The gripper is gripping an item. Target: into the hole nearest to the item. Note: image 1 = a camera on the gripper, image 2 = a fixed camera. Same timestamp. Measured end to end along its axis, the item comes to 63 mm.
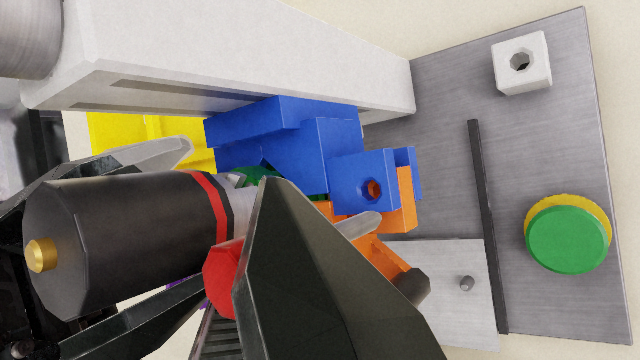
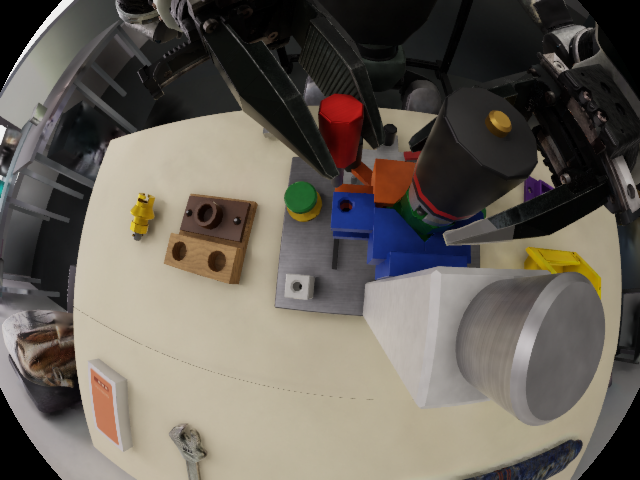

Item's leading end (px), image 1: [378, 216]
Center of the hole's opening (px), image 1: [369, 190]
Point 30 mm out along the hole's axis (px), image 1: [322, 203]
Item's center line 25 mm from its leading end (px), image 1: [334, 236]
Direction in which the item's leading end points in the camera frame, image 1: [0.61, -0.14, 0.78]
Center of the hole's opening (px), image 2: [346, 204]
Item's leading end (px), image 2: [336, 185]
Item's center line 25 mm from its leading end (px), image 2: [337, 163]
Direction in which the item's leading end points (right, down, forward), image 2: [0.03, 0.22, 0.98]
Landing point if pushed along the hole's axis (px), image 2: [336, 191]
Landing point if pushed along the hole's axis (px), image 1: [387, 212]

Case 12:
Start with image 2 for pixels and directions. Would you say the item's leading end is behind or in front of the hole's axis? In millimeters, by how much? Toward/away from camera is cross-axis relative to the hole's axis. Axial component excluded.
Behind, 9 mm

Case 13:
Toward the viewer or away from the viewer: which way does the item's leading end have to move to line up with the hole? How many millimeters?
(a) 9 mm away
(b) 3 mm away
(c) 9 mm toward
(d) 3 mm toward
c

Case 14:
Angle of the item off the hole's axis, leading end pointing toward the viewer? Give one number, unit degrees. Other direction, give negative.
1

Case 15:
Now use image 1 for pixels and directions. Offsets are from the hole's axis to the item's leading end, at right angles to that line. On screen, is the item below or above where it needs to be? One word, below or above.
below

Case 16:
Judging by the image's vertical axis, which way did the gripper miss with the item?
Down
